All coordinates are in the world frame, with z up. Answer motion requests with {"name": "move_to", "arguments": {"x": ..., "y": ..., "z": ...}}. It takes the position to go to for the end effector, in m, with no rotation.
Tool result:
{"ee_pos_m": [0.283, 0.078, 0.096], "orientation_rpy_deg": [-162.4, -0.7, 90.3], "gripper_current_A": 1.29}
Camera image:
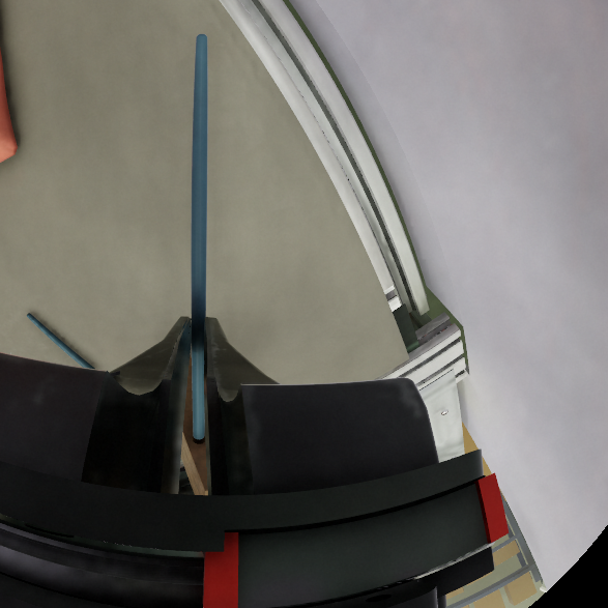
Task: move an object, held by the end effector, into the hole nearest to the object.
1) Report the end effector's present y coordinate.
0.078 m
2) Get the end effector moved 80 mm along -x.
{"name": "move_to", "arguments": {"x": 0.203, "y": 0.078, "z": 0.096}}
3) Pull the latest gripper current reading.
1.29 A
